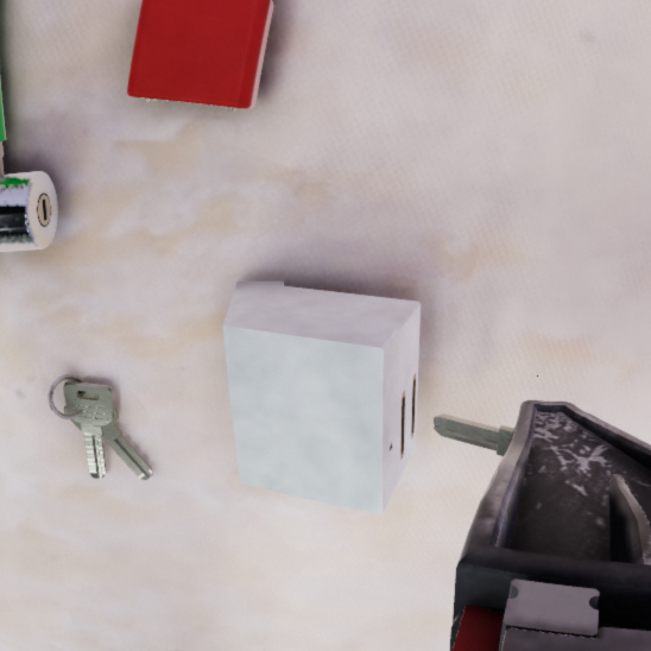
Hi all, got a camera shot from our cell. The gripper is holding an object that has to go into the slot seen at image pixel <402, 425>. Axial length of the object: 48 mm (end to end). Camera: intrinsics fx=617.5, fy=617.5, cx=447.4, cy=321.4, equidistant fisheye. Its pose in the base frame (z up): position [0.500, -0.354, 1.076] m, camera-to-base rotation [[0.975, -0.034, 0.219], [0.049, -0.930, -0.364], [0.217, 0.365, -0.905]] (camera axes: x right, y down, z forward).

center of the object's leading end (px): [434, 422]
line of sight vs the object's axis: 68 degrees
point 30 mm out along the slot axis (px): [510, 441]
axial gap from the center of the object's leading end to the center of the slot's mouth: 10.1 mm
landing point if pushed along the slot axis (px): [397, 416]
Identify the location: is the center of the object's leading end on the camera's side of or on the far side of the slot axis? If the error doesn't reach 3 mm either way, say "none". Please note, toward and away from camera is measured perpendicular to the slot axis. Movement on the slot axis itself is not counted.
camera's side
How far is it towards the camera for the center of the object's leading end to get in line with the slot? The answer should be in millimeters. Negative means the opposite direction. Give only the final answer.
-7.9
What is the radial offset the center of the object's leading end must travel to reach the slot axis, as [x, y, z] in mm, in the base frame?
[2.3, -6.0, -5.1]
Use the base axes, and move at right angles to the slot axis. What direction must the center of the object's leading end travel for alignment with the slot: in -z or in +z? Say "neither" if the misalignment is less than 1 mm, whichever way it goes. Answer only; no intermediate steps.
-z
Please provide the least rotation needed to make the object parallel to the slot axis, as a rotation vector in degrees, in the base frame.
[0, 13, -1]
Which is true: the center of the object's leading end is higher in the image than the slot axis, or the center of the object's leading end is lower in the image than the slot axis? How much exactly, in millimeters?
2.2 mm higher
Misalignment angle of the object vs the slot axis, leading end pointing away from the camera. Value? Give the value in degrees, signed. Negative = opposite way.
12
